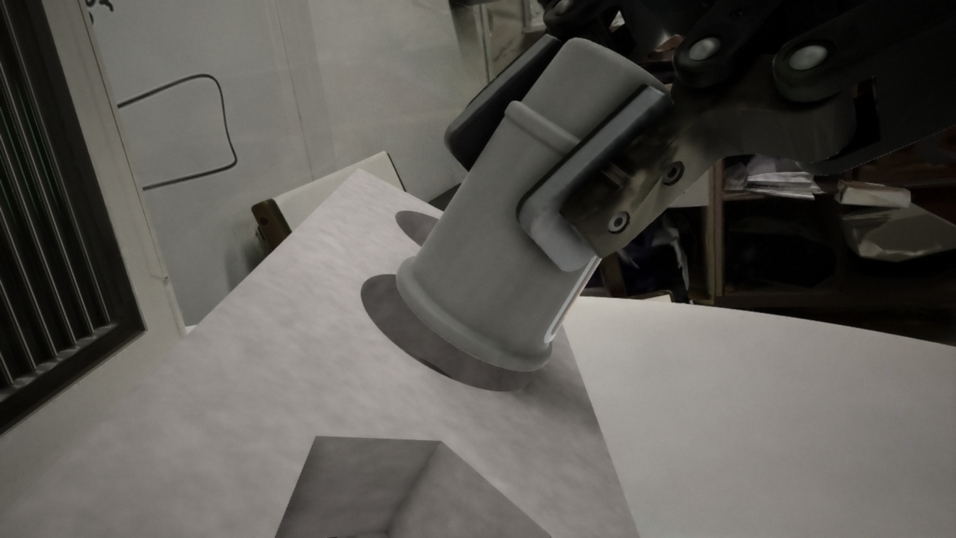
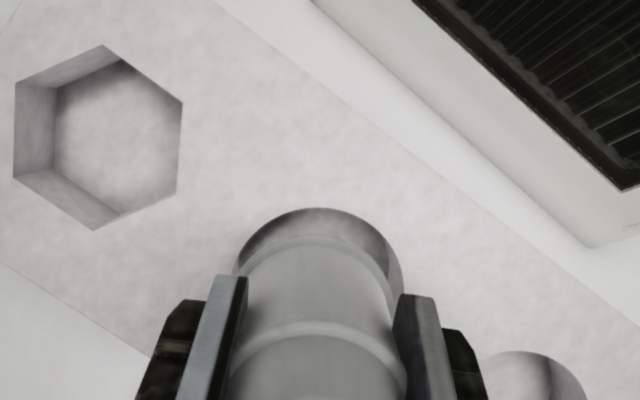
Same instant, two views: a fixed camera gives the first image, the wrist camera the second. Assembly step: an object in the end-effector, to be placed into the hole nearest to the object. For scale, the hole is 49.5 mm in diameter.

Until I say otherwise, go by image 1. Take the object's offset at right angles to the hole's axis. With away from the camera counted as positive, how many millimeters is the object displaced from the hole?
1 mm
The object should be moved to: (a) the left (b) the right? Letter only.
a
